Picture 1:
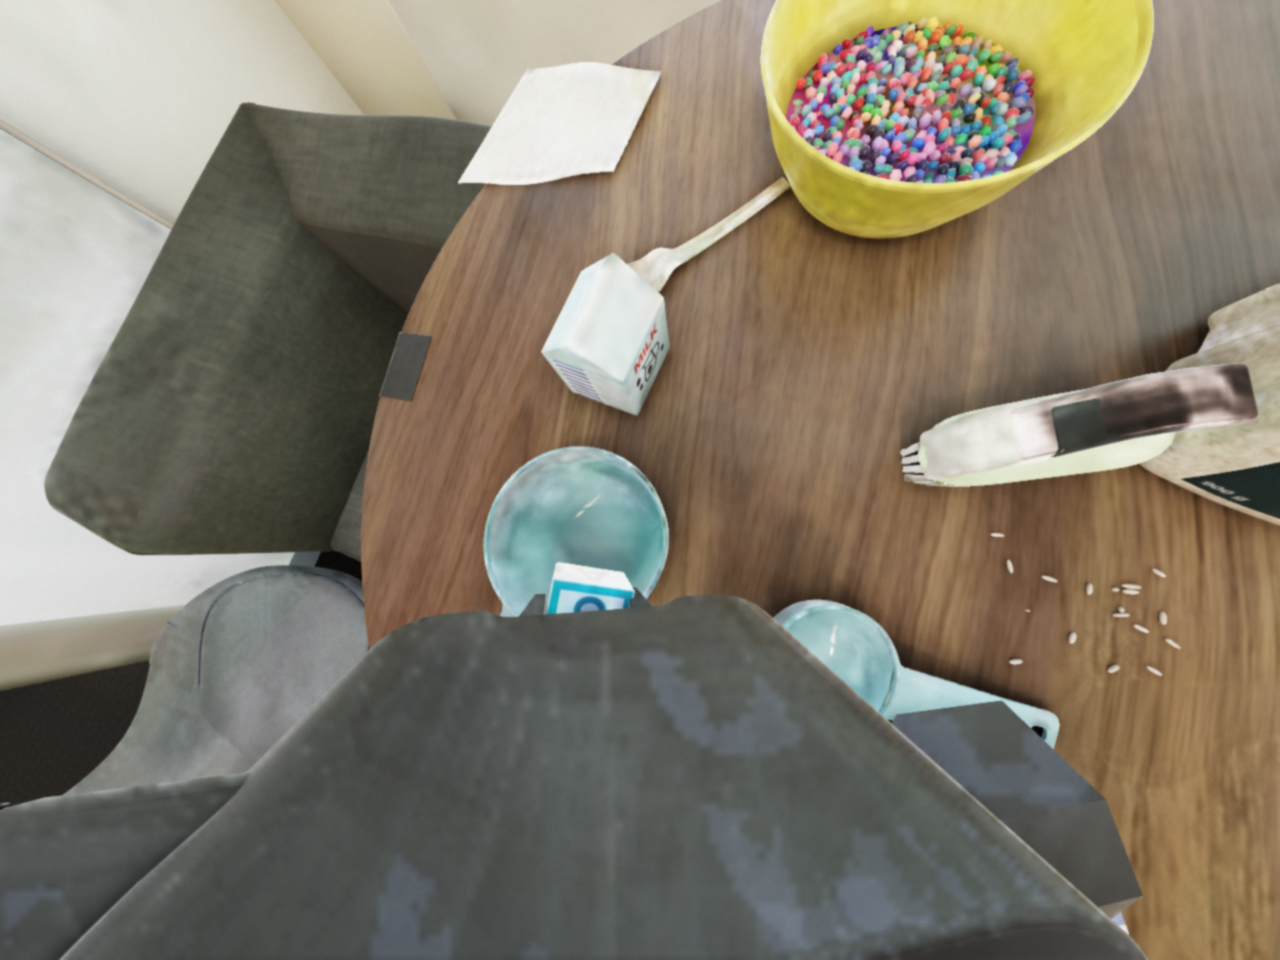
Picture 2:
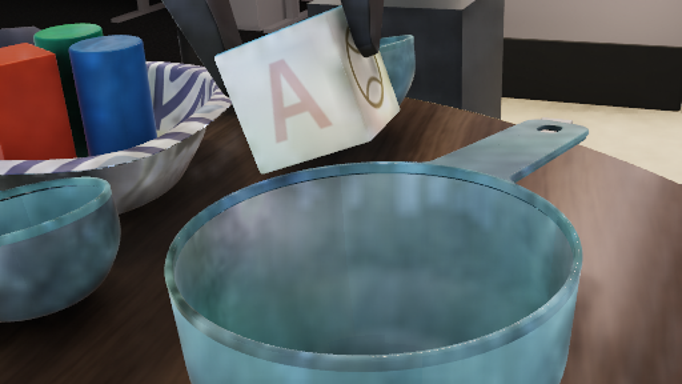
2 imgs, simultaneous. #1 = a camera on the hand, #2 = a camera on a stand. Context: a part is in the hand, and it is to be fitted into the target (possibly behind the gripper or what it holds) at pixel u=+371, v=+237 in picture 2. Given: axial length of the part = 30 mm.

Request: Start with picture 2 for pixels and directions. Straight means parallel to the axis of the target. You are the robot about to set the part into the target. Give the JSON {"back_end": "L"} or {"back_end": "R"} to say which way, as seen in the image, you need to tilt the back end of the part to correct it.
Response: {"back_end": "R"}
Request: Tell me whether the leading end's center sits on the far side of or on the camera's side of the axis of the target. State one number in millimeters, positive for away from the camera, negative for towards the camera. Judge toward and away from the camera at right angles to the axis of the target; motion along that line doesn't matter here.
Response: 28.3
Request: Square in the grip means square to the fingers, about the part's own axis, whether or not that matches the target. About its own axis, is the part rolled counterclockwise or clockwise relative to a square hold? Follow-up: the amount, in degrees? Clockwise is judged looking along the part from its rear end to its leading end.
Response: 11.8 degrees clockwise
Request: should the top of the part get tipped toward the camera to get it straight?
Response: yes
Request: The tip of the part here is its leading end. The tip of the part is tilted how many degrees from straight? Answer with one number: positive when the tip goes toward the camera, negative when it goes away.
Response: +11.7°
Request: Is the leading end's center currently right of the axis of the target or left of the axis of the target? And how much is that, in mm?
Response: 7.6 mm left
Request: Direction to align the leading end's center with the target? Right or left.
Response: Right
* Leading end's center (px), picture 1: (584, 601)
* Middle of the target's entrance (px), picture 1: (571, 537)
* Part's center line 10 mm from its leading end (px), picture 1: (585, 608)
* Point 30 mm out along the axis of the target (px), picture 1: (547, 535)
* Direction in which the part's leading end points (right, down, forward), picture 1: [-0.17, 0.01, 0.99]
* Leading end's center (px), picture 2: (333, 142)
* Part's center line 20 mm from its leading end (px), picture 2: (304, 65)
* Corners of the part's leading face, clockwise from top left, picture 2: (259, 176), (302, 142), (401, 110), (371, 141)
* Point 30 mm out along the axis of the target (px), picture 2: (365, 109)
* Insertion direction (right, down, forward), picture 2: [0.05, 0.91, 0.42]
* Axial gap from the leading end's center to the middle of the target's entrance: 12.3 mm
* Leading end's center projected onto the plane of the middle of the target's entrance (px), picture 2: (336, 187)
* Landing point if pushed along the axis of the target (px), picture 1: (592, 598)
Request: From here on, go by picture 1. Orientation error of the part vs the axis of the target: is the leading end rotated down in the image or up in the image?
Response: Up
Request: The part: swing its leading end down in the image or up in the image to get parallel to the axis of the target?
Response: Down
